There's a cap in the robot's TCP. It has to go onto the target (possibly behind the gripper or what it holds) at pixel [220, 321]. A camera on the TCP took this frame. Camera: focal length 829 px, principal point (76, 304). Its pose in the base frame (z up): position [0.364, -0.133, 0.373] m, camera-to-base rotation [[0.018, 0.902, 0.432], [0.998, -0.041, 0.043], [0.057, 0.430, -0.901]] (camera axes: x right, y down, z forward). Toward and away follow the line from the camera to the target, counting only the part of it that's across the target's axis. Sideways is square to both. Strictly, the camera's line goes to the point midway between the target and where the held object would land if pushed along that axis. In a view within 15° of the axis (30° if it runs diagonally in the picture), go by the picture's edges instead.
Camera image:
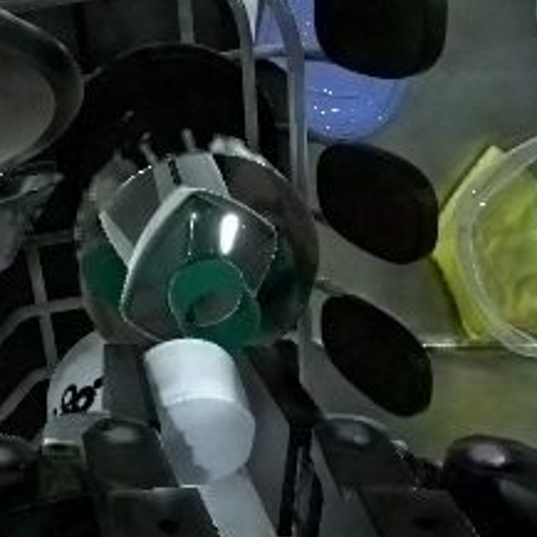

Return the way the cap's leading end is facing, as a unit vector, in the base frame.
[-0.12, 0.01, -0.99]

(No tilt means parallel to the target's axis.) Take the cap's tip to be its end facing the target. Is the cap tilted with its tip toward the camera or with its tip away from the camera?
It's tilted 6° with its tip toward the camera.

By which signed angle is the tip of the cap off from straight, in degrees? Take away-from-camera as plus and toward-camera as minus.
-6°

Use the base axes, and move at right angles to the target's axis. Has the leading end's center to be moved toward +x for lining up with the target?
Yes

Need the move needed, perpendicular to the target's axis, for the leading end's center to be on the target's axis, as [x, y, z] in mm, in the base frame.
[4.0, 16.0, 0.0]

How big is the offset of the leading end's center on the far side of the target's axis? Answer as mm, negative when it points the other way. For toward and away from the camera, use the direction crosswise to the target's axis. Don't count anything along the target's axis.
-10

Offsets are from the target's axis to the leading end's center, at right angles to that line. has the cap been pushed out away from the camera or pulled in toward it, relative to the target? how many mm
pulled in toward the camera, 10 mm
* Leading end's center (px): (182, 384)
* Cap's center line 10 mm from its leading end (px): (190, 415)
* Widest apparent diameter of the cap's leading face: 113 px
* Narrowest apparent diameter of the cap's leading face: 88 px
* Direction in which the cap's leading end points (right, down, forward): [-0.05, -0.54, 0.84]
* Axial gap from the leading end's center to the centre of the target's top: 36 mm
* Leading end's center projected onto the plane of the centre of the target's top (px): (157, 309)
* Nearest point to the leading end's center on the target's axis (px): (257, 397)
